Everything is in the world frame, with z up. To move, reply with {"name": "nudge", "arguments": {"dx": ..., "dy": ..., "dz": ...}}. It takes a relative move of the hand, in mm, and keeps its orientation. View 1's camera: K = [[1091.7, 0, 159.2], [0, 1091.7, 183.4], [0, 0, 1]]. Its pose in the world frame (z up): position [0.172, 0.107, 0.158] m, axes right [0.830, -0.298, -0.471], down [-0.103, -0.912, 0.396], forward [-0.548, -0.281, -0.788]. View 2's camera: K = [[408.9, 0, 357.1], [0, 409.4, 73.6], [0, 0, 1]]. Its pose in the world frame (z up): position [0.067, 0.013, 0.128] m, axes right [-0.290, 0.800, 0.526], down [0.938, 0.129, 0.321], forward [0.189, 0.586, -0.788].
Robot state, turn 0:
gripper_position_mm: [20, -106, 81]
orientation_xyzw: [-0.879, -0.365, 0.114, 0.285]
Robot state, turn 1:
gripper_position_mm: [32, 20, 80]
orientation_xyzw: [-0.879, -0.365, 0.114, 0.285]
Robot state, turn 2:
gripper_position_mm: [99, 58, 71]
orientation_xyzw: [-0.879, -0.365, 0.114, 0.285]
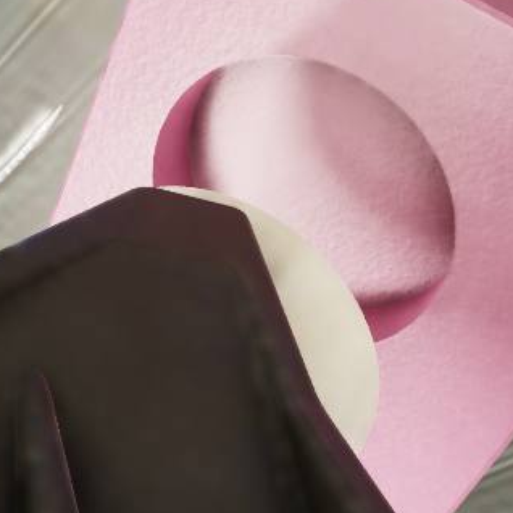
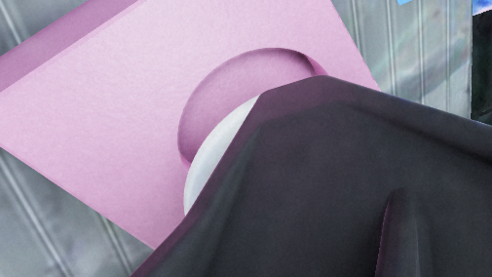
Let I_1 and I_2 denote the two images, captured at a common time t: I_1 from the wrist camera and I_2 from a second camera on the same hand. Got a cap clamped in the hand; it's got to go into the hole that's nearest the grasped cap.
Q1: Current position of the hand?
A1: [99, 58, 71]

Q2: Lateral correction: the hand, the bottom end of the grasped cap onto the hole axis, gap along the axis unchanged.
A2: {"name": "nudge", "arguments": {"dx": 1, "dy": 5, "dz": 0}}

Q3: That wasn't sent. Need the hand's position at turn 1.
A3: [32, 20, 80]

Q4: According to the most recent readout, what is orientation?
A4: [-0.879, -0.365, 0.114, 0.285]
